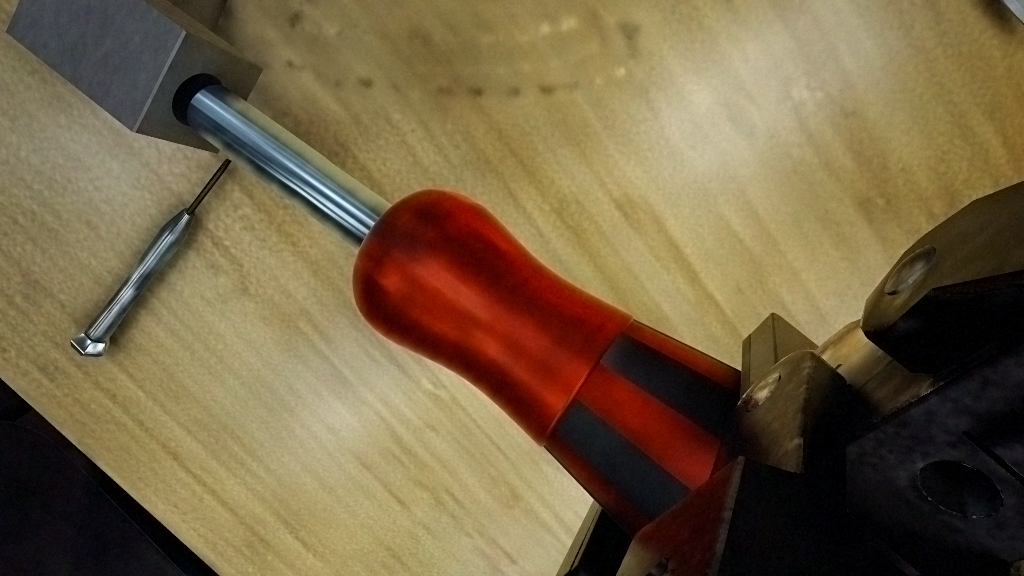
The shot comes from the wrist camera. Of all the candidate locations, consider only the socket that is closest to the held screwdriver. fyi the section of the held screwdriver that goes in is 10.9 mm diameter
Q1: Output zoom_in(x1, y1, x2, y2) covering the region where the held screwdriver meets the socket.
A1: zoom_in(120, 0, 340, 220)
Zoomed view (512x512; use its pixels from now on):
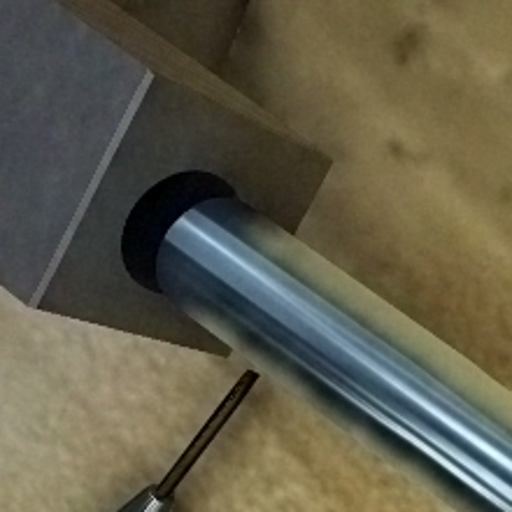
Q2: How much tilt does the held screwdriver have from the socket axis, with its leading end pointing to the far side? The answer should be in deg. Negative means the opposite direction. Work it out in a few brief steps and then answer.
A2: If it were straight, the held screwdriver would be seen about 48° from end-on
It's seen about 47° from end-on
Its rear end leans 48 - 47 = 1° to the near side, so its leading end points to the far side
Answer: 1
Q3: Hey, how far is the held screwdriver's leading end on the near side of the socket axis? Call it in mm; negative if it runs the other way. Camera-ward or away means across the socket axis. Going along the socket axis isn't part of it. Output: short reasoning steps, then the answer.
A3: Leading end at [209, 253], socket at [184, 233]
Gap along the axis ≈ 1.2 mm
Pushed straight in, it lands at [199, 246]
Its miss has a component of 20.0 px to the far side
Scale that way ≈ 9.17 px/mm
Offset = 20.0 / 9.17 = 2.2 mm
Answer: -2.2
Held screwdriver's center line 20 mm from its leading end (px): [373, 371]
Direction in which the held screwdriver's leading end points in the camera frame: [-0.80, -0.56, 0.23]
